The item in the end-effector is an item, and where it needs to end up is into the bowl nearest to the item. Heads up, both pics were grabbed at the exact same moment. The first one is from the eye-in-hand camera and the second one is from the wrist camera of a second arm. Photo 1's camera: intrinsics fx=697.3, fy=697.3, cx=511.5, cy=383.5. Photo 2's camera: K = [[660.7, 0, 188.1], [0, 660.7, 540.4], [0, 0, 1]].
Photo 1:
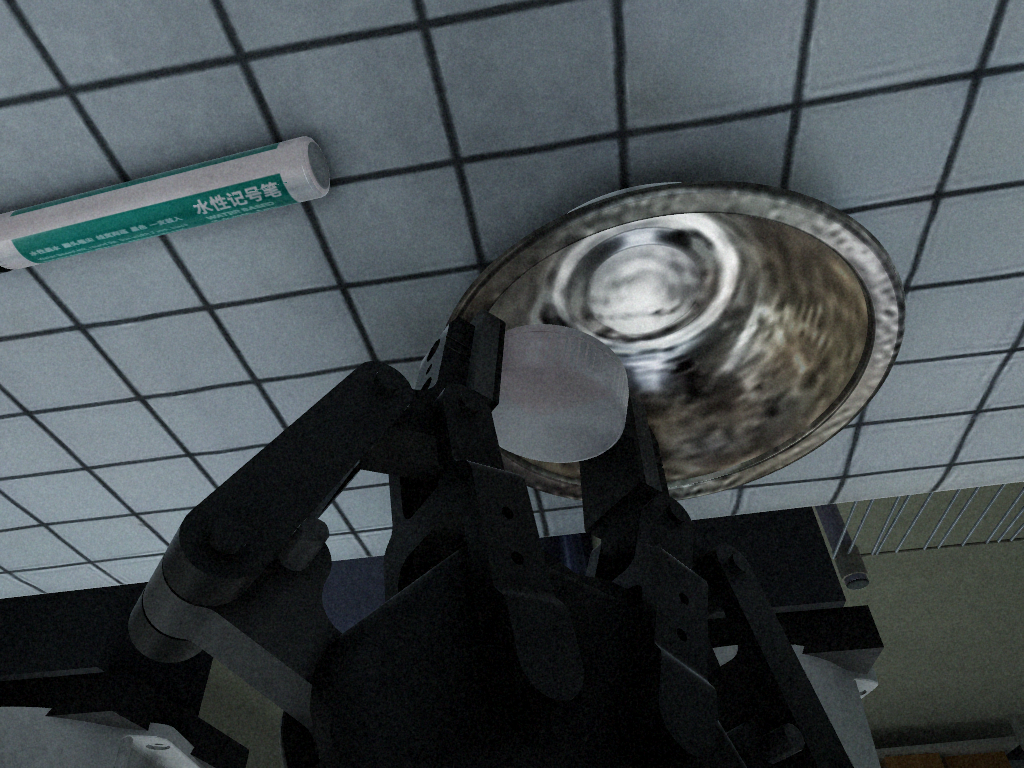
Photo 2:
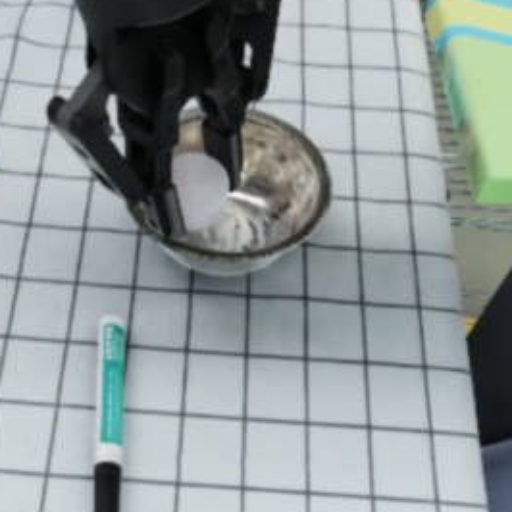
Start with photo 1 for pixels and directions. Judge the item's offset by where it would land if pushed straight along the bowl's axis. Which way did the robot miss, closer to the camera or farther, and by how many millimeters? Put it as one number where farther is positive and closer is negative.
-21.7 mm

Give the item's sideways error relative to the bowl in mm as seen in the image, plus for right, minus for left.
-29.4 mm

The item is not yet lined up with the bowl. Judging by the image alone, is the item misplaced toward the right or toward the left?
Toward the left

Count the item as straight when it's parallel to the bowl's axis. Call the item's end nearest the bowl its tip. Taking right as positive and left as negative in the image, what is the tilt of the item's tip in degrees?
12°
